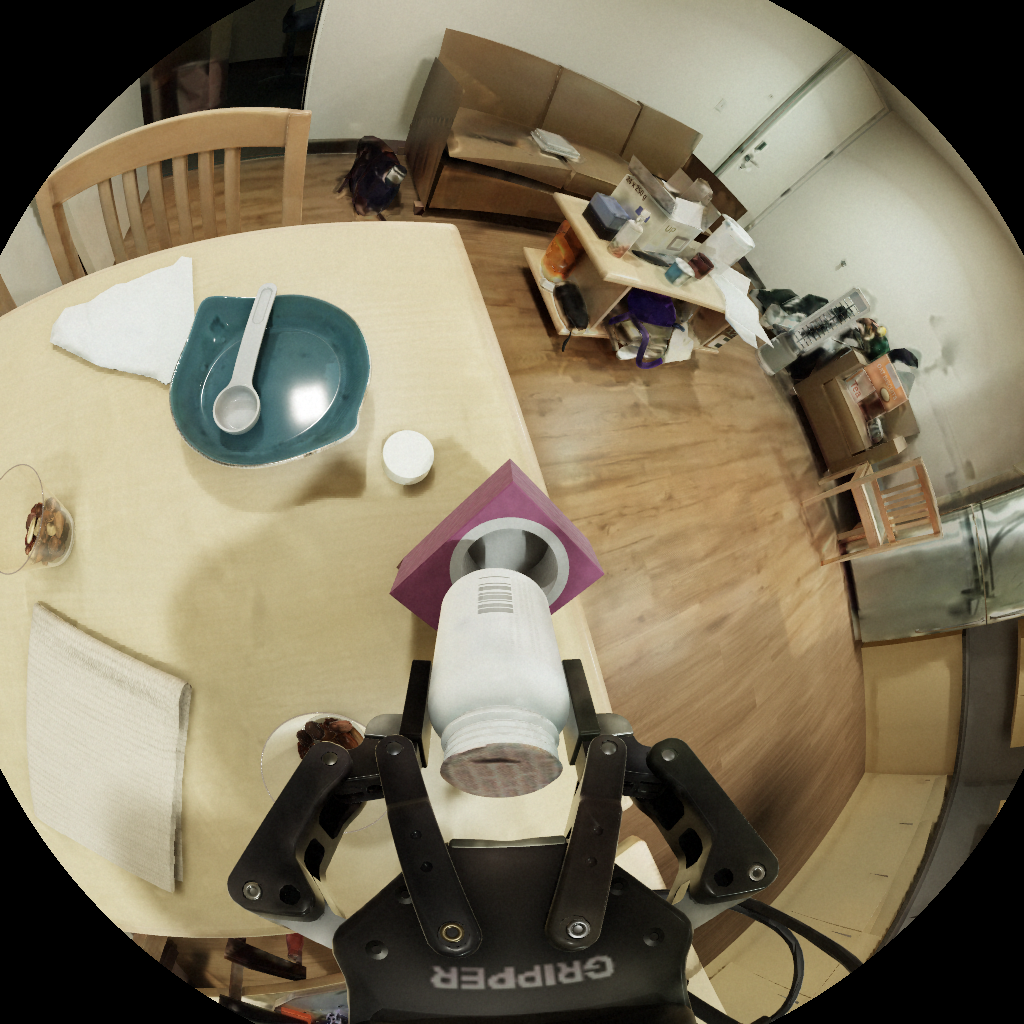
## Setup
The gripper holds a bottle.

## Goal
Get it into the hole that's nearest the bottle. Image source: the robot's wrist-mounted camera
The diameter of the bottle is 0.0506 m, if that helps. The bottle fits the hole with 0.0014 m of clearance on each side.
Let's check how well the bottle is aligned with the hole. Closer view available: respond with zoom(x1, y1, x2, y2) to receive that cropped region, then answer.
zoom(340, 410, 750, 820)
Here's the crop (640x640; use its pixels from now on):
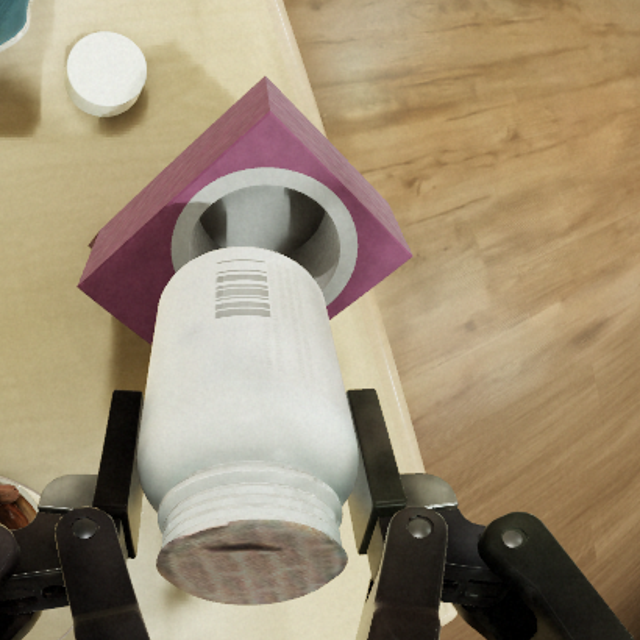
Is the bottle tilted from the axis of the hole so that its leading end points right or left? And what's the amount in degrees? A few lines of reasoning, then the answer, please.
Leading end at [241, 313]
50 mm back along its center line: [246, 436]
If it were straight, that would be at [243, 435]
The difference has a component of 3.4 px right
At about 4.19 px/mm, that's 3.4 / 4.19 = 0.8 mm
Its tail end leans asin(0.8 / 50) = 1° that way, so its leading end points left
Answer: 1° left
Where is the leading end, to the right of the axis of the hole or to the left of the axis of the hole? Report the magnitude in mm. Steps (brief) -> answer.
Leading end at [241, 313], hole at [264, 253]
Gap along the axis ≈ 34.4 mm
Pushed straight in, it lands at [241, 254]
Its miss has a component of 23.2 px left
Scale that way ≈ 2.85 px/mm
Offset = 23.2 / 2.85 = 8.1 mm
Answer: 8.1 mm left
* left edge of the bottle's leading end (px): [161, 315]
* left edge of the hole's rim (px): [188, 256]
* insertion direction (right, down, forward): [-0.04, -0.38, 0.92]
